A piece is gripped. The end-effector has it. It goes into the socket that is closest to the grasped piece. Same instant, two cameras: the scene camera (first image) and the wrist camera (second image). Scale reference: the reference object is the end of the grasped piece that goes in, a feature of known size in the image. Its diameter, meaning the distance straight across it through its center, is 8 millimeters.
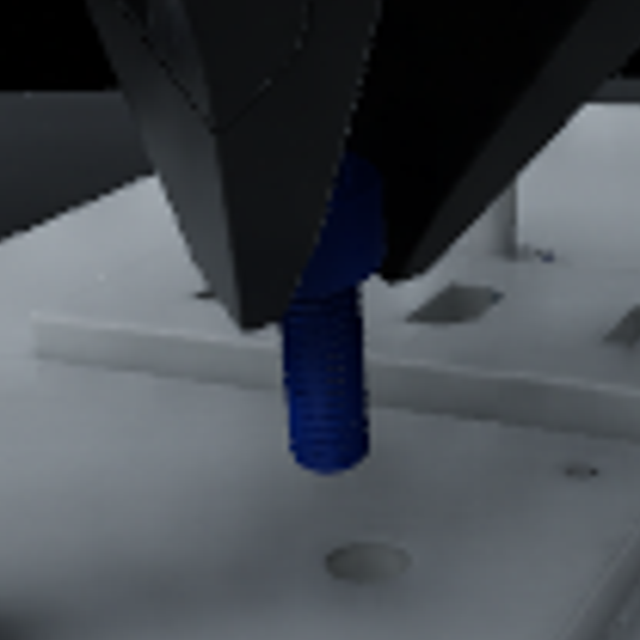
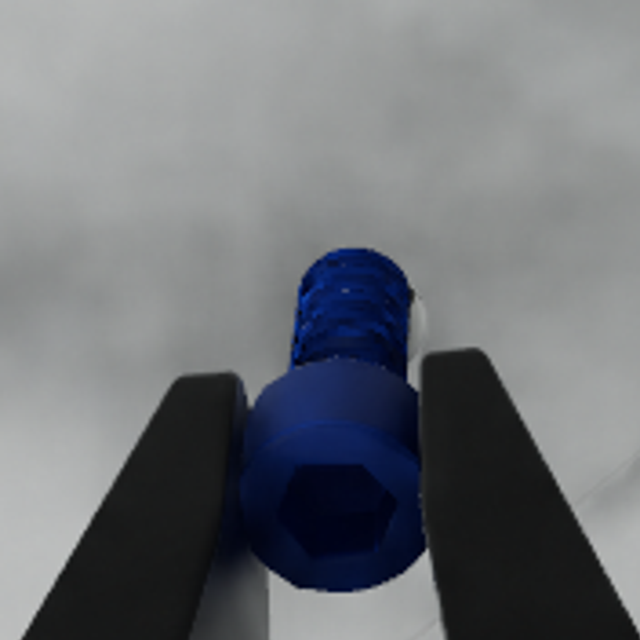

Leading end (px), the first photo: [330, 451]
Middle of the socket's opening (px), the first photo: [368, 560]
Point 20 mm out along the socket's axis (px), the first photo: [363, 373]
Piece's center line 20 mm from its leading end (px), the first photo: [316, 265]
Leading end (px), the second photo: [354, 293]
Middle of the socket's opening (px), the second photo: [367, 325]
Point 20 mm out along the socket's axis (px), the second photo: [381, 426]
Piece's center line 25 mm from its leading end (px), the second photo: [338, 482]
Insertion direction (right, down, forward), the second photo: [-0.07, -0.37, 0.93]
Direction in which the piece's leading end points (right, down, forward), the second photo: [0.01, -0.50, 0.86]
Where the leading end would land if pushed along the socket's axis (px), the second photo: [349, 249]
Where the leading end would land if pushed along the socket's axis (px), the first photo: [333, 539]

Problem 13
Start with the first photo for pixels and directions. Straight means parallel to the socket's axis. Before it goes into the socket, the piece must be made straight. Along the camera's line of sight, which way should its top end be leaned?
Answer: Away from the camera

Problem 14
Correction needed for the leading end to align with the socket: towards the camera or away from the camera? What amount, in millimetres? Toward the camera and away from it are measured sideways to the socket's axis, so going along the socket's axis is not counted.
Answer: Towards, 5.2 mm

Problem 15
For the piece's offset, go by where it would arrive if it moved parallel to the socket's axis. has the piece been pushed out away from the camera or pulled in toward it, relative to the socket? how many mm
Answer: pushed out away from the camera, 5.2 mm

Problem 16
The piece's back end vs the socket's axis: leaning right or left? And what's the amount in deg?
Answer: Left, 1 deg

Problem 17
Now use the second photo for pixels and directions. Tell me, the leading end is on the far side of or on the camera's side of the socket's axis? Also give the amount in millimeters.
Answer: Camera's side, 6.3 mm

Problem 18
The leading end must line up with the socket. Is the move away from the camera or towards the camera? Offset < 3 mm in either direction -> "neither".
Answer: Away
